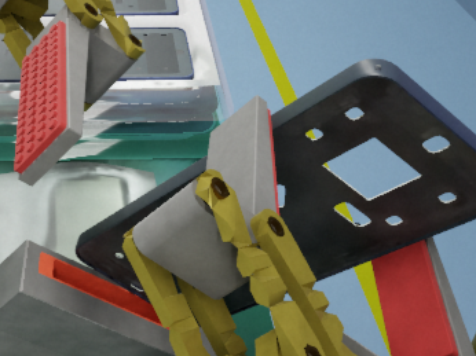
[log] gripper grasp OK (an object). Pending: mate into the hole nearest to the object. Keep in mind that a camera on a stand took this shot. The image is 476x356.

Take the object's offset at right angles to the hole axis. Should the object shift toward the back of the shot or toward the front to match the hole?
Toward the front

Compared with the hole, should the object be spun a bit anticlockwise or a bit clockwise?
anticlockwise

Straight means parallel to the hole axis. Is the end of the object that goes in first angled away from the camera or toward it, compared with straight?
away

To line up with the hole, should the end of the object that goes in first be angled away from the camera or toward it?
toward

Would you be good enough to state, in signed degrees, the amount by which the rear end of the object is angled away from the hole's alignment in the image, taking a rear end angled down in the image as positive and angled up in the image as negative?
+6.8°

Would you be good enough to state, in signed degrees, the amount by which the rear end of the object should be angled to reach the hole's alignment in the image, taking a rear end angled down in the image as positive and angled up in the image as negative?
-6.8°

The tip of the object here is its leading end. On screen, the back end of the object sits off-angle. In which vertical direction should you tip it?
Up

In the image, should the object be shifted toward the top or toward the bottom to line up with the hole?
Toward the bottom
